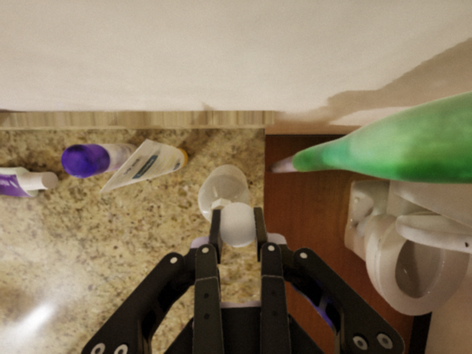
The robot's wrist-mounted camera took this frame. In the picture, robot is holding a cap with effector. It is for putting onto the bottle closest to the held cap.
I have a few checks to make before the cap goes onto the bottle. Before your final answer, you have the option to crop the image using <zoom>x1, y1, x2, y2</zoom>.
<zoom>200, 150, 320, 270</zoom>
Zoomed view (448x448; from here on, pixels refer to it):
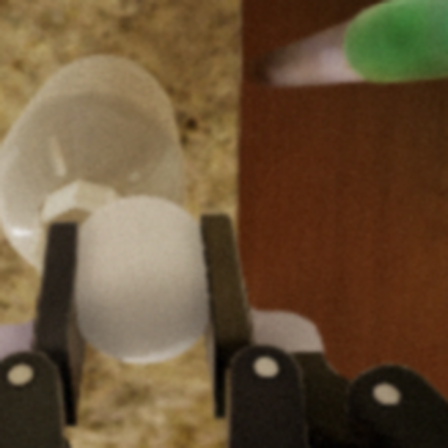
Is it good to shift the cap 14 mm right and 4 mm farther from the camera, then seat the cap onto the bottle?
No. That move goes the wrong way. Swing the cap's rear end 17 degrees closer to the camera, pivoting on its leading end. Move the cap 14 mm left and 4 mm farther from the camera. Then push it straight on.
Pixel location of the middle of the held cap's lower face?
(140, 249)
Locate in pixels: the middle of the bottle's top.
(79, 249)
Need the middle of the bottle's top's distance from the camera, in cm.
18.0 cm
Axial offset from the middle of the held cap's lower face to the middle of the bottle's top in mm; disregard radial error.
6 mm
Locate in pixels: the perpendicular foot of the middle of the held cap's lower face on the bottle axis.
(77, 260)
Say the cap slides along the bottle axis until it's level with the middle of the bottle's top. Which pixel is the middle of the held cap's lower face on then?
(140, 239)
